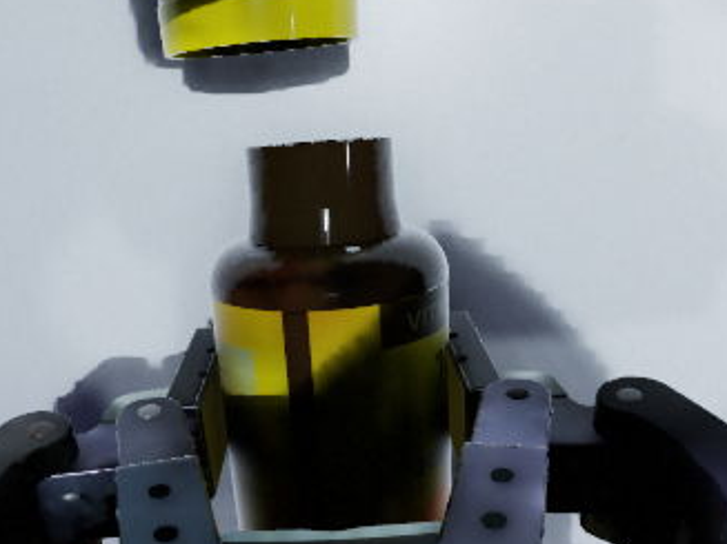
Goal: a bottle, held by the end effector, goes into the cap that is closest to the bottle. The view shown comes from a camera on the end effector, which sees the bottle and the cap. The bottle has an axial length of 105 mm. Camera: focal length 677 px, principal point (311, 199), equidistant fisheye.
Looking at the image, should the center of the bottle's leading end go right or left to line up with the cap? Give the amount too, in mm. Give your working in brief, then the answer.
Leading end at (318, 141), cap at (262, 47)
Gap along the axis ≈ 20.2 mm
Pushed straight in, it lands at (309, 43)
Its miss has a component of 47.8 px right
Scale that way ≈ 4.92 px/mm
Offset = 47.8 / 4.92 = 9.7 mm
=> left, 9.7 mm

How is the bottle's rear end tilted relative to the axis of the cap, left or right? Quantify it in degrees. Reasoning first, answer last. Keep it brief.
Leading end at (318, 141)
50 mm back along its center line: (335, 373)
If it were straight, that would be at (337, 367)
The difference has a component of 3.8 px left
At about 4.56 px/mm, that's 3.8 / 4.56 = 0.8 mm
Its rear end leans asin(0.8 / 50) = 1° that way, so its leading end points right
=> left, 1°

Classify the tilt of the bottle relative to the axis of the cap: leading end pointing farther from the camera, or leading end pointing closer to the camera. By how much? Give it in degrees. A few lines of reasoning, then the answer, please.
Leading end at (318, 141)
50 mm back along its center line: (335, 373)
If it were straight, that would be at (337, 367)
The difference has a component of 6.7 px closer to the camera
At about 1.86 px/mm, that's 6.7 / 1.86 = 3.6 mm
Its rear end leans asin(3.6 / 50) = 4° that way, so its leading end points farther from the camera
=> farther, 4°

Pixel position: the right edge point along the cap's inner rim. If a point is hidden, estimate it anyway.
(352, 40)

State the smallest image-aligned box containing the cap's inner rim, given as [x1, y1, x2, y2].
[172, 37, 352, 58]

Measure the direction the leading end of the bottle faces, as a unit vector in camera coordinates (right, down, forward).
[-0.07, -0.99, -0.10]

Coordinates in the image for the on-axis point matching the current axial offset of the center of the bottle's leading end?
(271, 145)
